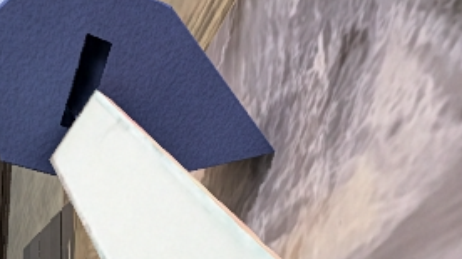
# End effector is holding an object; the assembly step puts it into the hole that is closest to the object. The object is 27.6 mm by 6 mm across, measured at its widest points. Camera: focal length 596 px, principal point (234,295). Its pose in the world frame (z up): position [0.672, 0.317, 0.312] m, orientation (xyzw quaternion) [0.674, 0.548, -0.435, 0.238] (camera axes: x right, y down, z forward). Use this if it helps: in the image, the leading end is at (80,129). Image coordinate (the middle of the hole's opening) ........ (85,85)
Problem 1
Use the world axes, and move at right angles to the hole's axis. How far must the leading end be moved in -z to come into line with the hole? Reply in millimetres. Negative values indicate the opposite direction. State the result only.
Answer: -1.9
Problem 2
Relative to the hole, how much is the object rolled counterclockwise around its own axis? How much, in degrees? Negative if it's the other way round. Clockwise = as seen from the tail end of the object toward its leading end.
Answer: -16.6
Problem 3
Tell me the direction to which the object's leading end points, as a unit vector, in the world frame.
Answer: [-0.71, -0.70, 0.01]
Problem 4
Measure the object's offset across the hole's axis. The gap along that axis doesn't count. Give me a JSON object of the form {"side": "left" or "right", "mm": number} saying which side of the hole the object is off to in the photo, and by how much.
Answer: {"side": "left", "mm": 3.9}
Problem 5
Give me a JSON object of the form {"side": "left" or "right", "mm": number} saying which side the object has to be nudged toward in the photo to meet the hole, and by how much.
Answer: {"side": "right", "mm": 3.9}
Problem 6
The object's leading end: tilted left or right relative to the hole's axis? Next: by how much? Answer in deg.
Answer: left, 1.3 degrees
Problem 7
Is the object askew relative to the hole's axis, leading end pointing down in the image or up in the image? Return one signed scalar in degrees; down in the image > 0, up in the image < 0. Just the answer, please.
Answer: +1.1
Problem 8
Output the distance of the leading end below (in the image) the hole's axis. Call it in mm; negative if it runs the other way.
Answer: +13.5
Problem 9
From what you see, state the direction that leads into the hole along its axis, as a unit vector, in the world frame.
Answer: [-0.73, -0.68, 0.00]
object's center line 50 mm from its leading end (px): (116,178)
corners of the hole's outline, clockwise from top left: (86,32), (112,43), (84,133), (59,125)
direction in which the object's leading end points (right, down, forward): [-0.40, -0.48, 0.78]
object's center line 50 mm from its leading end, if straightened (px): (113,182)
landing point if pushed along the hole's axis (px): (79,128)
